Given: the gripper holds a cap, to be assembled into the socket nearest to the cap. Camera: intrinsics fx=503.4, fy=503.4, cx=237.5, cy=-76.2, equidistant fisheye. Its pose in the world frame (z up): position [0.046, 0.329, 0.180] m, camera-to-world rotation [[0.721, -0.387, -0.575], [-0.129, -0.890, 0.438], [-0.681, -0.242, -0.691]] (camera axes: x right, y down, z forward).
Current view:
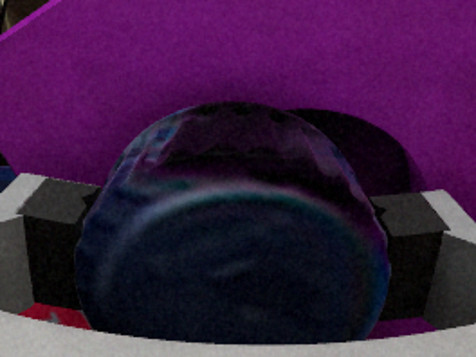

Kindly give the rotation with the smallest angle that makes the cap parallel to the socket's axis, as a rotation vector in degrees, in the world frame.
[1, -5, -3]
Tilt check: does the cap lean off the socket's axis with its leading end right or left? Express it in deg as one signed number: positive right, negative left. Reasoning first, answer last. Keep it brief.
Leading end at (231, 223)
20 mm back along its center line: (232, 276)
If it were straight, that would be at (220, 282)
The difference has a component of 11.1 px right
At about 6.72 px/mm, that's 11.1 / 6.72 = 1.7 mm
Its rear end leans asin(1.7 / 20) = 5° that way, so its leading end points left
Answer: -5
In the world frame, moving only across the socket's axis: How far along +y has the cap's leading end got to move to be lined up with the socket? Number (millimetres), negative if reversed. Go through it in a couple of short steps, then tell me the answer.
Move right ≈ 12.9 mm, along [0.76, -0.17, -0.63]
Move farther from the camera ≈ 3.0 mm, along [-0.34, -0.93, -0.16]
y: 12.9 × -0.17 + 3.0 × -0.93 = -5.0 mm
Answer: -5.0
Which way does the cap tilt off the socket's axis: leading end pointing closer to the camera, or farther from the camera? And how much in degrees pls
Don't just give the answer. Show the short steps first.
Leading end at (231, 223)
20 mm back along its center line: (232, 276)
If it were straight, that would be at (220, 282)
The difference has a component of 6.9 px closer to the camera
At about 5.08 px/mm, that's 6.9 / 5.08 = 1.4 mm
Its rear end leans asin(1.4 / 20) = 4° that way, so its leading end points farther from the camera
Answer: Farther, 4°
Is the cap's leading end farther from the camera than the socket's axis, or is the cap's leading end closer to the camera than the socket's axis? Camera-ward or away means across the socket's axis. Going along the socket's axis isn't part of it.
Closer
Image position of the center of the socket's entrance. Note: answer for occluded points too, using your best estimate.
(300, 230)
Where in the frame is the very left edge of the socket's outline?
(168, 224)
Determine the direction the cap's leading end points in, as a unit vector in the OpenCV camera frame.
[-0.01, 0.16, 0.99]
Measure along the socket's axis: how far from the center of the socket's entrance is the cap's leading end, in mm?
3.3 mm
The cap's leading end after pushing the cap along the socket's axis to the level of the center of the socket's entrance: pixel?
(233, 216)
